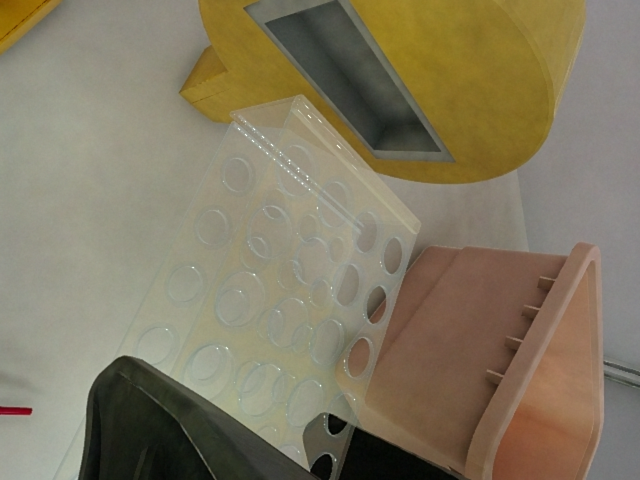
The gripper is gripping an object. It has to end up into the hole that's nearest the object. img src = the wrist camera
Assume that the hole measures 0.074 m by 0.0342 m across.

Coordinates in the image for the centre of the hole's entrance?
(360, 92)
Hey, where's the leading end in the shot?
(334, 171)
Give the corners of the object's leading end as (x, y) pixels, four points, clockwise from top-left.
(230, 110), (302, 92), (422, 222), (354, 219)
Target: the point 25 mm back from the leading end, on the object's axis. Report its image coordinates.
(309, 235)
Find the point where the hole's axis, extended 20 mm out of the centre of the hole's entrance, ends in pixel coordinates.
(337, 138)
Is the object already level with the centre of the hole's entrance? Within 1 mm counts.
no
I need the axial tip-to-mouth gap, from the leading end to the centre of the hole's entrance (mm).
31.6
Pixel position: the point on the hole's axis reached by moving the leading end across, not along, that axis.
(324, 166)
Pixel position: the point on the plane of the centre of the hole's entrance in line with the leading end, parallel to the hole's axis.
(370, 97)
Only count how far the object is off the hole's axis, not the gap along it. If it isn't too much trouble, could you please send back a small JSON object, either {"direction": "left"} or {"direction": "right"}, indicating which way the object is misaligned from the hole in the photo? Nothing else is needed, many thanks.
{"direction": "right"}
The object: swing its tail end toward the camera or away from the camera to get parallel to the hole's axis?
away
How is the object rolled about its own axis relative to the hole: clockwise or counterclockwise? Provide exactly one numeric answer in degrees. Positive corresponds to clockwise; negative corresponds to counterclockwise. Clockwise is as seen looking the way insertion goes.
-1
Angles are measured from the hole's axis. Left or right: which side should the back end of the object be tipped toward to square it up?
Left
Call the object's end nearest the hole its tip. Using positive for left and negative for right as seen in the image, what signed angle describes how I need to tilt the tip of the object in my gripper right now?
-3°
